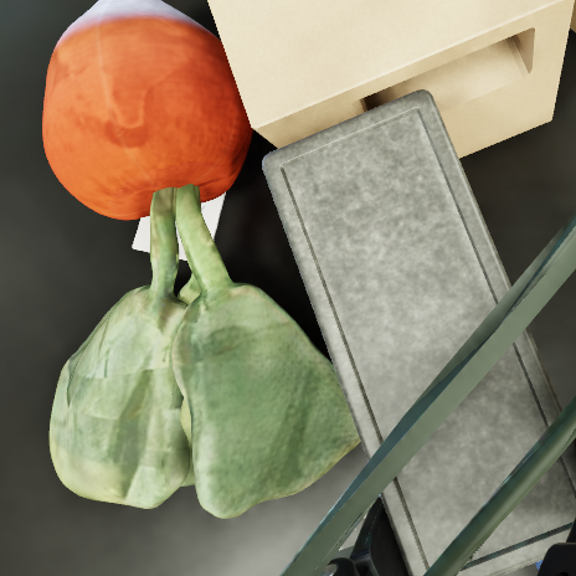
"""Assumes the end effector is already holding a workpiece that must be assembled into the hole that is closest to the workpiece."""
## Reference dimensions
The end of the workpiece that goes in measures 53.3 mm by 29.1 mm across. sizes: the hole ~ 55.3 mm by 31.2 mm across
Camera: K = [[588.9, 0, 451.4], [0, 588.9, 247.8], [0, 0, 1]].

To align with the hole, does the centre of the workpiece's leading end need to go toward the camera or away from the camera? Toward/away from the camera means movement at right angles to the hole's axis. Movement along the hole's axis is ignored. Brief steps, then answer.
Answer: Leading end at [354, 135], hole at [448, 87]
Gap along the axis ≈ 1.6 mm
Pushed straight in, it lands at [352, 130]
Its miss has a component of 4.4 px away from the camera
Scale that way ≈ 1.36 px/mm
Offset = 4.4 / 1.36 = 3.2 mm
Answer: toward

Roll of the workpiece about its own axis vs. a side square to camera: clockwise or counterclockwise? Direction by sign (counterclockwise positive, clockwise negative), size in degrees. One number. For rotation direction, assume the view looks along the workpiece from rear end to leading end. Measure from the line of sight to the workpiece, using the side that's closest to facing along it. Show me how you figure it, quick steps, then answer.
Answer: Across its leading end, its midline runs from [277, 167] to [432, 102]
Square to the camera, that would run from [274, 164] to [432, 106]
So it's rolled about 7° counterclockwise
Answer: 7

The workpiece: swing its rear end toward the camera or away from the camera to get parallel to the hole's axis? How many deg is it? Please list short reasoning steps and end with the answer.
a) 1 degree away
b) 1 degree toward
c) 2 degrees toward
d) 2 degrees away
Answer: If it were straight, the workpiece would be seen about 67° from end-on
It's seen about 68° from end-on
Its rear end leans 68 - 67 = 1° away from the camera, so its leading end points toward the camera
Answer: b
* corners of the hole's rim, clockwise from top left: [350, 103], [535, 25], [531, 74], [376, 139]
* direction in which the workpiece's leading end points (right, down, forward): [-0.37, -0.92, 0.14]
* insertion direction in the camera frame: [-0.36, -0.92, 0.17]
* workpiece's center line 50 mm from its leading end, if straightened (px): [411, 285]
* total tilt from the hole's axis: 2 degrees
